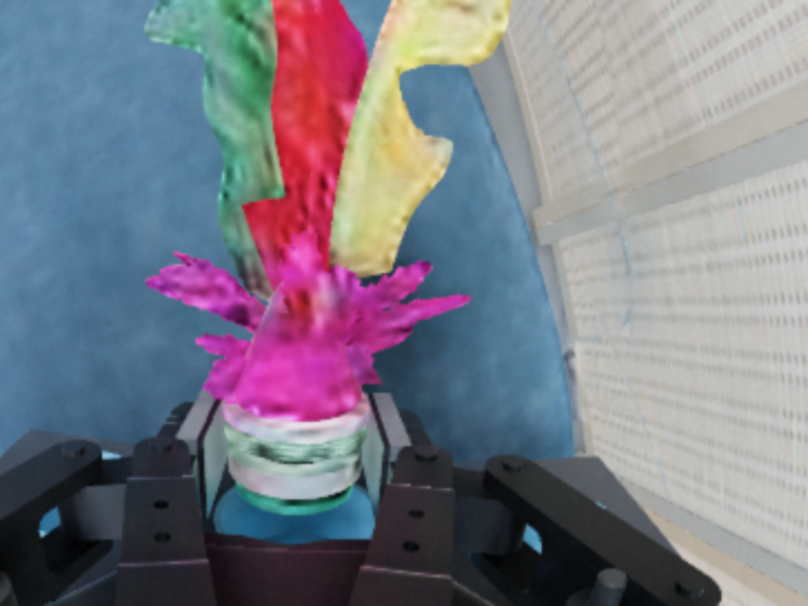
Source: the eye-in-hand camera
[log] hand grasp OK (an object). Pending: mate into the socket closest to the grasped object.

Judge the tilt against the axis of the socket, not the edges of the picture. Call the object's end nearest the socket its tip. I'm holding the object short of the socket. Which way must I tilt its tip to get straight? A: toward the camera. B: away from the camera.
B
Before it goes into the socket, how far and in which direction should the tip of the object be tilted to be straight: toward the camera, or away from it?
4.0° away from the camera
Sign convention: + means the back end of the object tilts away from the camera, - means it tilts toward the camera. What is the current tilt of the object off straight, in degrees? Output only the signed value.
+4.0
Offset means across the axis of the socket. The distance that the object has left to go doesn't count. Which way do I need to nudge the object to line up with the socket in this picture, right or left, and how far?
Right, 2.1 mm
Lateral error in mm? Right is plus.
-2.1 mm
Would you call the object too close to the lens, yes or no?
No
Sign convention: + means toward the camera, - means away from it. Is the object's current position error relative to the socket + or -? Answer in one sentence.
The error is -.
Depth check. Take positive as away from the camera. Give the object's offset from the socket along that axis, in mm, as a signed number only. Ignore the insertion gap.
+3.5
